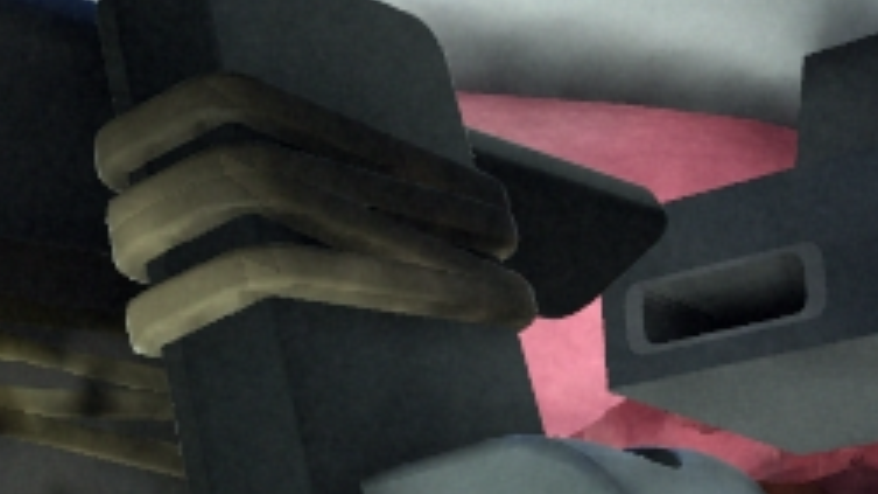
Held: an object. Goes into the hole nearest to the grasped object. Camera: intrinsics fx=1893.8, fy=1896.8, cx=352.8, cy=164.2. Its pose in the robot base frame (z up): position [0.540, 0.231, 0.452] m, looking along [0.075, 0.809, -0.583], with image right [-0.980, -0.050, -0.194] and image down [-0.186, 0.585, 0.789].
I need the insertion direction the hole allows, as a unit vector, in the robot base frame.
[-0.62, 0.71, -0.34]

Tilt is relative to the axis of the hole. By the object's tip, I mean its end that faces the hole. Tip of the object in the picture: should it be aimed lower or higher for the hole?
lower

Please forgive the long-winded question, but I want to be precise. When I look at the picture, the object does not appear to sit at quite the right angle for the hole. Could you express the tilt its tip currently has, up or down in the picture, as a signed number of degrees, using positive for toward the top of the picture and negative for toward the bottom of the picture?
+5°

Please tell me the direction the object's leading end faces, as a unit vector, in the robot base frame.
[-0.57, 0.69, -0.44]

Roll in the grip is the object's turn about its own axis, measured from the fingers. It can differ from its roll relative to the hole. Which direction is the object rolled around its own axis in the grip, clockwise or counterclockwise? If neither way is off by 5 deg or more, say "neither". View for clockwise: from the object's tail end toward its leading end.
counterclockwise

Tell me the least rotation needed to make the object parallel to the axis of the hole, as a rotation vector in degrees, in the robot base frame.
[5, 5, 1]

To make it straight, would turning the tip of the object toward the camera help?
Yes

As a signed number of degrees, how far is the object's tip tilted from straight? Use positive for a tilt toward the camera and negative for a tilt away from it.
-5°

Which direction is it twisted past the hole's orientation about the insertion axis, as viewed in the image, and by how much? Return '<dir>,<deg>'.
counterclockwise,29

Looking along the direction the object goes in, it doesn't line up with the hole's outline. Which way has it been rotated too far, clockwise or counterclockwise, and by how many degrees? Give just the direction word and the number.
counterclockwise 29
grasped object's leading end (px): [617, 256]
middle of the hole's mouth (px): [721, 299]
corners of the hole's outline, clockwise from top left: [640, 288], [802, 249], [808, 311], [645, 347]
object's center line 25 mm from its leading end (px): [431, 211]
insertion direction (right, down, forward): [0.64, 0.26, 0.72]
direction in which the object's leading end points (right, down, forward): [0.61, 0.16, 0.77]
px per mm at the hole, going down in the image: 12.0
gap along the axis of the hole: 15 mm
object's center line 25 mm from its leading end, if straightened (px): [420, 173]
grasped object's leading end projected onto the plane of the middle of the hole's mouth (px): [716, 298]
